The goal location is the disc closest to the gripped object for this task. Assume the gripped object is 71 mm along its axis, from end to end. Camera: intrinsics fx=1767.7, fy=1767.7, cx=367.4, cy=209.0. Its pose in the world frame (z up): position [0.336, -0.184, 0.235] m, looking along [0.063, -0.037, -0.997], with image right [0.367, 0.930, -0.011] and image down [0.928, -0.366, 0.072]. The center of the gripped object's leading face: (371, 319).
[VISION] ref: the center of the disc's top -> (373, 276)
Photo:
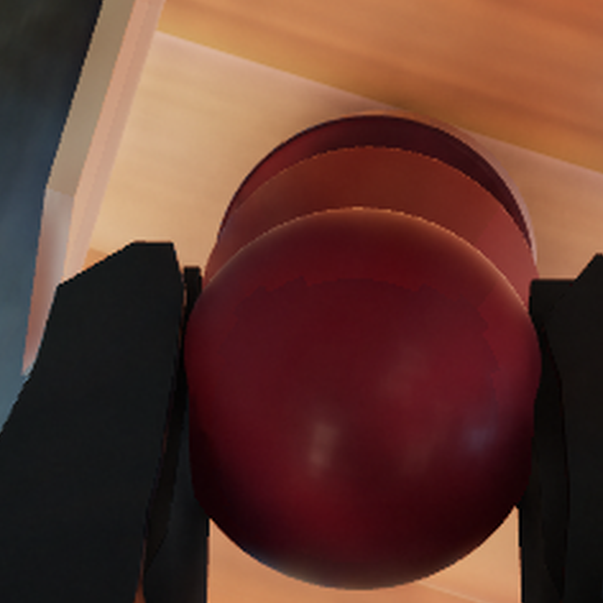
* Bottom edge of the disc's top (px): (373, 437)
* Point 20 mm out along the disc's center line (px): (371, 296)
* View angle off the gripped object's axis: 6.7°
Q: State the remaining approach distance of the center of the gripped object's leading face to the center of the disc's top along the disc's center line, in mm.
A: Can't tell exactly from nearly end-on: roughly 6 to 29 mm. A look from the side would settle it.
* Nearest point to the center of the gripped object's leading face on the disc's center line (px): (371, 296)
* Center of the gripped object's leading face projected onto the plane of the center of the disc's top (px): (372, 298)
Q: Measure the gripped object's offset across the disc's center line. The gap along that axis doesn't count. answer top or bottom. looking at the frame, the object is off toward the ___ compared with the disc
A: bottom
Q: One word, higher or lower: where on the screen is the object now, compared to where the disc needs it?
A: lower
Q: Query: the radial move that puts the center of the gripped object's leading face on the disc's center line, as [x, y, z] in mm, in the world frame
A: [-2.4, 1.0, 0.0]
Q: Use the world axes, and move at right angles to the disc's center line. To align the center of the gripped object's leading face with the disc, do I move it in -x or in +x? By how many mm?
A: 2.4 mm -x
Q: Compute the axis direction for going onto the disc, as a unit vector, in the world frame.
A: [0.00, 0.00, -1.00]
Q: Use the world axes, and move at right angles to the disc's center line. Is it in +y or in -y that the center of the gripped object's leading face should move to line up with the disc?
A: +y
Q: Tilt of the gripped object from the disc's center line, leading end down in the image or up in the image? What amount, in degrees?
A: 1.1° down
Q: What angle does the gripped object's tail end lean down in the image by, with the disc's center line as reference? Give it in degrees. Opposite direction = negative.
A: -1.1
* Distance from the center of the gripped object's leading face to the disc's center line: 2.6 mm
